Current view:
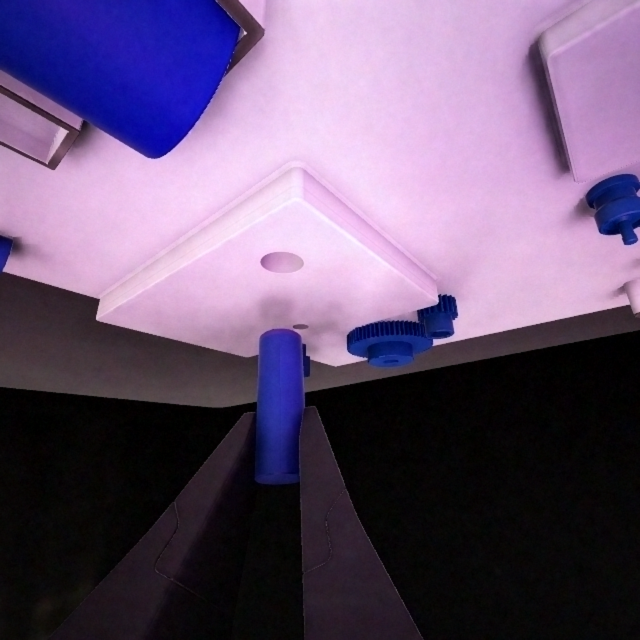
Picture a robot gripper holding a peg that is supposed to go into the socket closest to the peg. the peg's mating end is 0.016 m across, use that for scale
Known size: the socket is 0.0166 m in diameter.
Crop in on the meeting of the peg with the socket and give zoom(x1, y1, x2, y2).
zoom(150, 160, 490, 500)
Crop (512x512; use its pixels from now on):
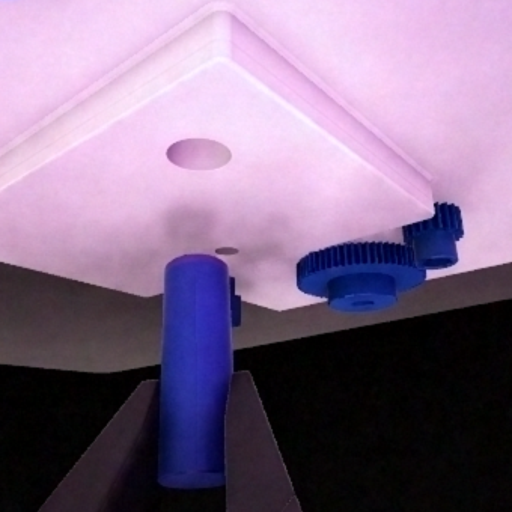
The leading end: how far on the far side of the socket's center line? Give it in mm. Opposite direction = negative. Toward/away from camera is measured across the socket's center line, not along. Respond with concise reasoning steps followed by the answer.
Leading end at (196, 269), socket at (199, 155)
Gap along the axis ≈ 29.5 mm
Pushed straight in, it lands at (199, 165)
Its miss has a component of 9.4 px away from the camera
Scale that way ≈ 1.87 px/mm
Offset = 9.4 / 1.87 = 5.0 mm
Answer: 5.0
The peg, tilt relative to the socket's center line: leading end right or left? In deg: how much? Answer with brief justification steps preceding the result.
Leading end at (196, 269)
30 mm back along its center line: (197, 386)
If it were straight, that would be at (194, 393)
The difference has a component of 3.2 px right
At about 4.48 px/mm, that's 3.2 / 4.48 = 0.7 mm
Its rear end leans asin(0.7 / 30) = 1° that way, so its leading end points left
Answer: left, 1°
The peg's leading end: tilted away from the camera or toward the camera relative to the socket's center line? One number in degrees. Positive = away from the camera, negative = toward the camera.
13
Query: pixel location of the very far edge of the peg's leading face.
(196, 285)
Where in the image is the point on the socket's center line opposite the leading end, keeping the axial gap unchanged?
(196, 263)
